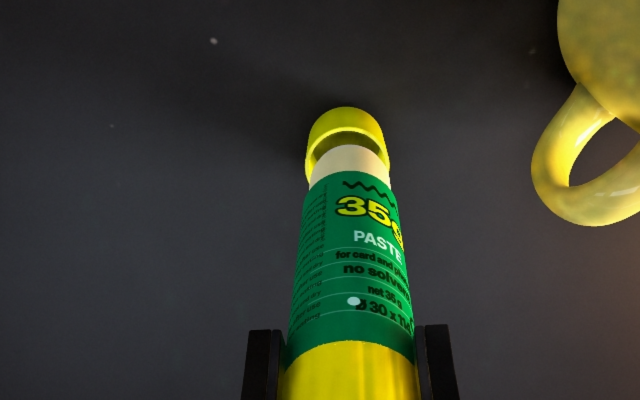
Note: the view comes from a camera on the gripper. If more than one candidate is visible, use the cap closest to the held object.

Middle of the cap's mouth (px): (347, 167)
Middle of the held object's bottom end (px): (349, 175)
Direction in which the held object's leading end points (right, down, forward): [0.04, -0.52, 0.85]
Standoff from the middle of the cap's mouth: 9 mm
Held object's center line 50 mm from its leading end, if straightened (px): (354, 245)
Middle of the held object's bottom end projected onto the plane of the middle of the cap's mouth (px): (348, 166)

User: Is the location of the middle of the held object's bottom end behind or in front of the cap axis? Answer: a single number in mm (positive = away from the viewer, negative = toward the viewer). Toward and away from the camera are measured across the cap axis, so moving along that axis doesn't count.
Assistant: 0

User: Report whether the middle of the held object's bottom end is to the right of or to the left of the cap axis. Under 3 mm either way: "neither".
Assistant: neither

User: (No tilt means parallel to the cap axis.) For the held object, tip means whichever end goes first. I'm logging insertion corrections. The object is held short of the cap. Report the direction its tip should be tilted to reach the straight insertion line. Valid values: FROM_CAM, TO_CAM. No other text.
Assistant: FROM_CAM

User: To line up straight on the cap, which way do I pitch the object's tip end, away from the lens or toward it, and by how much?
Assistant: Away from the lens, 7°

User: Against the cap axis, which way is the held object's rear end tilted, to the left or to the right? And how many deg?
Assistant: Left, 1°

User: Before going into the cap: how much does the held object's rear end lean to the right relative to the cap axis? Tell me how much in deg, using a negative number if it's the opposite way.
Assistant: -1
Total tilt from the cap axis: 7°
